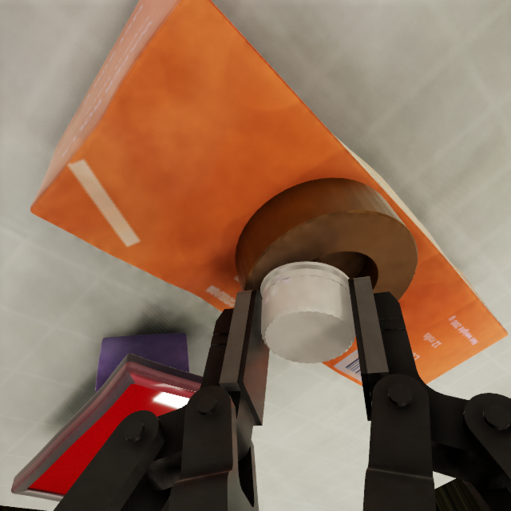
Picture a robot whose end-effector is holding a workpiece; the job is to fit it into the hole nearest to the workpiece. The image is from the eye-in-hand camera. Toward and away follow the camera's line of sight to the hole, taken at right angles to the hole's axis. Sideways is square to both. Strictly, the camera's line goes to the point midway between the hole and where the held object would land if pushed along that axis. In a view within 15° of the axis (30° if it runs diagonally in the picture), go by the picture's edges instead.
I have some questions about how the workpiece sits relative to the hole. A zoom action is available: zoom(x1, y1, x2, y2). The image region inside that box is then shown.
zoom(180, 180, 440, 440)
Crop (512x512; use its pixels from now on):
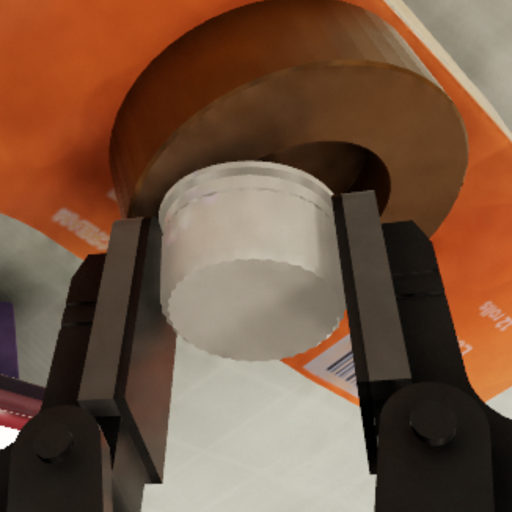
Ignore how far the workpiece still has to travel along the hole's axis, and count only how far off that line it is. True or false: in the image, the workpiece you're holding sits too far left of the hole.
True
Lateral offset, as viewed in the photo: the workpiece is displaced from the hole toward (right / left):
Left
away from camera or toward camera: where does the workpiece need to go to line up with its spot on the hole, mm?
away from camera, 7 mm
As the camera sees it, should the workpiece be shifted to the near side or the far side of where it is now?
the far side
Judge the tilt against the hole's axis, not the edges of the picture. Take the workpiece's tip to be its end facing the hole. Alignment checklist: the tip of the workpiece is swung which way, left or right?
right
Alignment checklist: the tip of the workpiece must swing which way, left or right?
left
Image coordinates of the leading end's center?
[249, 224]
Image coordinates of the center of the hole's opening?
[300, 209]
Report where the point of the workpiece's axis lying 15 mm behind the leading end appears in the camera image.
[250, 292]
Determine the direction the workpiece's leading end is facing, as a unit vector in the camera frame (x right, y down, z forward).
[0.08, -0.65, 0.75]
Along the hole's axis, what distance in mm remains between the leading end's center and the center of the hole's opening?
5 mm
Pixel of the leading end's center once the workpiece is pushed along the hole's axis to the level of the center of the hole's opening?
[241, 204]
